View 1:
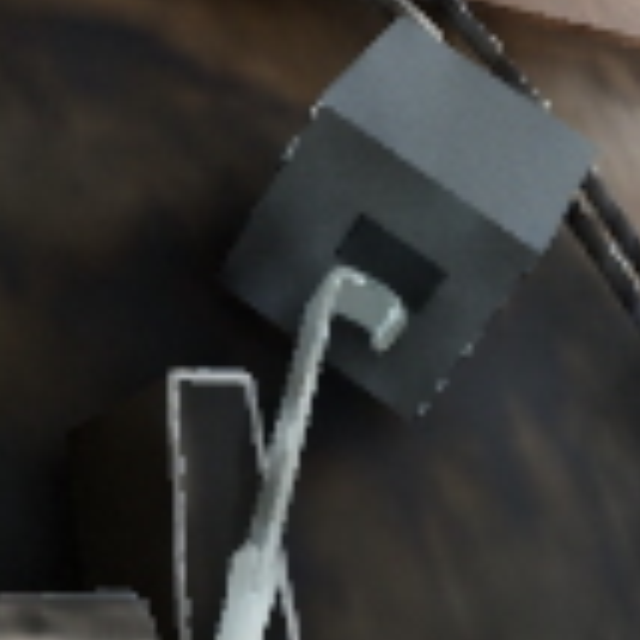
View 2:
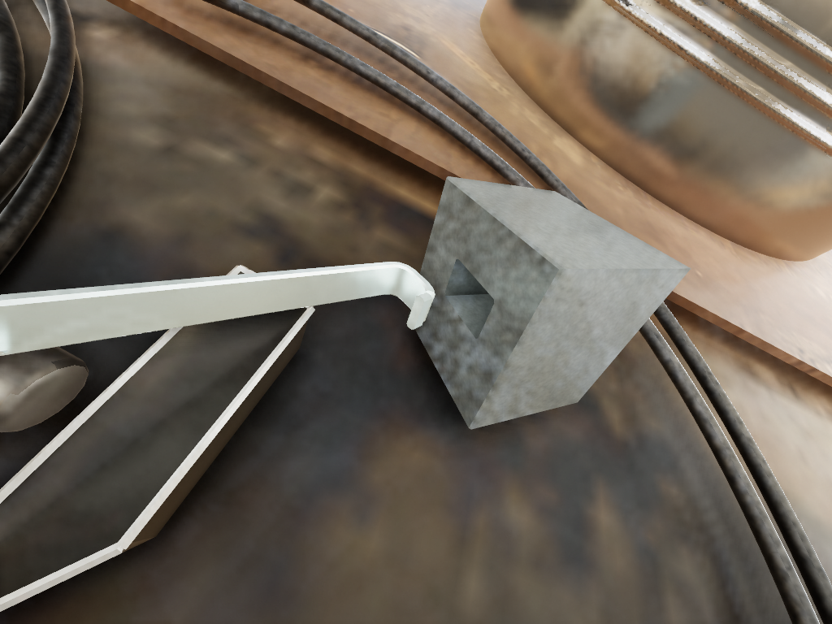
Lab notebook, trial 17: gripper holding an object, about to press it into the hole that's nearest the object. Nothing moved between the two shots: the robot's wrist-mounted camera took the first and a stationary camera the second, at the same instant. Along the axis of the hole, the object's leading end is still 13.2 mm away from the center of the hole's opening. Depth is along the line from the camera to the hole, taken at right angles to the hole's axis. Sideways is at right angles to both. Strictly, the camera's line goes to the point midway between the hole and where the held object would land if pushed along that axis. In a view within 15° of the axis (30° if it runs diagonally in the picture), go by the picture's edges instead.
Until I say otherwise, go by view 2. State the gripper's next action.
Swing the object's tail end 5.9° up in the image and 14.1° away from the camera, pivoting on its leading end. Move the object 1.9 mm down in the image. Then push it straight in.
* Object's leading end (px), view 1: (360, 294)
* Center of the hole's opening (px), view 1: (389, 264)
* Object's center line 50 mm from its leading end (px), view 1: (315, 512)
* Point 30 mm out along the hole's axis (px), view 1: (322, 358)
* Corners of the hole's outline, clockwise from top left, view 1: (360, 211), (448, 273), (417, 316), (332, 255)
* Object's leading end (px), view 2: (418, 291)
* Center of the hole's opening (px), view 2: (466, 297)
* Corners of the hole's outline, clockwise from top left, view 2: (456, 257), (495, 301), (476, 340), (444, 294)
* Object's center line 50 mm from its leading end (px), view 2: (142, 337)
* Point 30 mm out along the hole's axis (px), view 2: (347, 302)
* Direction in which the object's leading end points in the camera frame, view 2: [0.76, -0.16, 0.62]
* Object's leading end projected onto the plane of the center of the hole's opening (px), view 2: (466, 289)
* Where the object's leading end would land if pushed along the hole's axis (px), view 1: (388, 255)
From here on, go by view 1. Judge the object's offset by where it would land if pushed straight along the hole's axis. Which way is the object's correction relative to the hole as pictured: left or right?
Right
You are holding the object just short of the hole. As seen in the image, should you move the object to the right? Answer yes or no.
Yes
